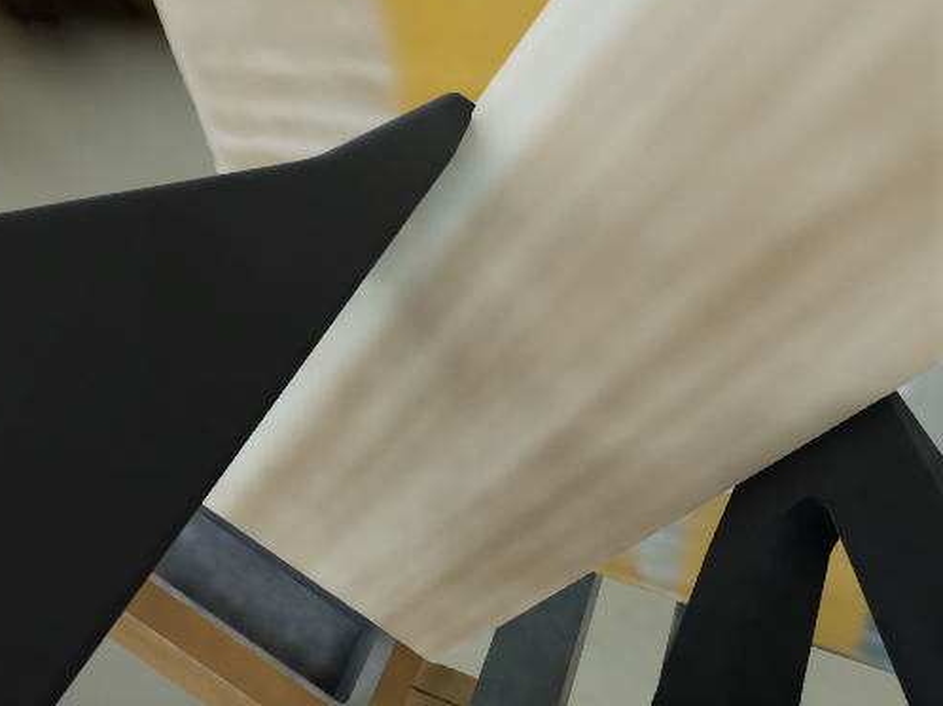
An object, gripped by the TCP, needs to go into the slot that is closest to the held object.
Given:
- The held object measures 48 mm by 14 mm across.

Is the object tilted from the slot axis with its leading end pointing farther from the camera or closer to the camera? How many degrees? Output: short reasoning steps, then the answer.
If it were straight, the object would be seen about 25° from end-on
It's seen about 34° from end-on
Its tail end leans 34 - 25 = 9° farther from the camera, so its leading end points closer to the camera
=> closer, 9°
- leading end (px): (329, 550)
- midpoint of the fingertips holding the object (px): (631, 266)
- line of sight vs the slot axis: 20°
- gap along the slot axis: 36.5 mm
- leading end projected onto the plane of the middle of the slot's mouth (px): (262, 590)
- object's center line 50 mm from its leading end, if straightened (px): (480, 459)
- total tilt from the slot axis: 10°
